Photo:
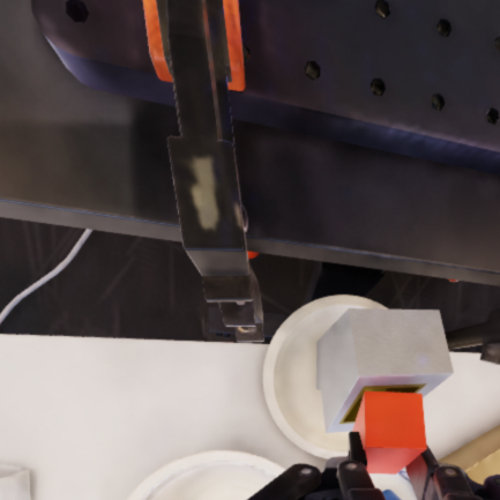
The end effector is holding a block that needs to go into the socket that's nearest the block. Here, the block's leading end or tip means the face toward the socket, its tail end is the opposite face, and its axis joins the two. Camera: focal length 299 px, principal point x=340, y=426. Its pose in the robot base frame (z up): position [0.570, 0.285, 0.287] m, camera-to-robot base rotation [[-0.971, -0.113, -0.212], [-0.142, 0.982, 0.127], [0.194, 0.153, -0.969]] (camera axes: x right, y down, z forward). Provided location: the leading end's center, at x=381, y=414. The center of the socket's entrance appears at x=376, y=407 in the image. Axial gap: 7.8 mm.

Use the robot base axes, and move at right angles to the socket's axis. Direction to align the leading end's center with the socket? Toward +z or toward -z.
-z

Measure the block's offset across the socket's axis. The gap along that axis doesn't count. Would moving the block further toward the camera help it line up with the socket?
No

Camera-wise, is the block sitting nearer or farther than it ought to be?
nearer

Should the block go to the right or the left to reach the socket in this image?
The left

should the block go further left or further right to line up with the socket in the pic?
further left
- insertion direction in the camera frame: [-0.12, -0.96, 0.25]

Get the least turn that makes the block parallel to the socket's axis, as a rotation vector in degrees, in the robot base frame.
[-4, -4, 8]
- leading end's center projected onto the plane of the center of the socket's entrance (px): x=379, y=402
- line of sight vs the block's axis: 67 degrees

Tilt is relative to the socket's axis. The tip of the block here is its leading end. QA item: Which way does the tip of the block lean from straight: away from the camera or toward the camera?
The tip leans 7° away from the camera.

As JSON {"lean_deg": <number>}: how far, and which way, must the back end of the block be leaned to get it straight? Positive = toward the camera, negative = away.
{"lean_deg": -7}

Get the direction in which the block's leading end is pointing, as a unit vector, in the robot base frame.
[0.02, -0.88, -0.48]

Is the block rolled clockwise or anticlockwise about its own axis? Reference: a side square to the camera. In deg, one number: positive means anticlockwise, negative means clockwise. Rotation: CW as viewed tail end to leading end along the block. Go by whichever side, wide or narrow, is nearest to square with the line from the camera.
-12
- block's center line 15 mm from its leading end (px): x=382, y=439
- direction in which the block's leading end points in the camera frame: [0.01, -0.94, 0.35]

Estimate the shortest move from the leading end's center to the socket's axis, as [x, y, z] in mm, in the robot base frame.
[-0.9, 3.5, -8.1]

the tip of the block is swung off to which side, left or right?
right

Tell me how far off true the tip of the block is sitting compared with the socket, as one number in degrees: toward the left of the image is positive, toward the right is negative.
-7°

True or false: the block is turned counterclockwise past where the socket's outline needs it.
True

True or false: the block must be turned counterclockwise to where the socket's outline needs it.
False
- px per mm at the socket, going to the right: 1.6
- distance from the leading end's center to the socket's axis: 8.8 mm
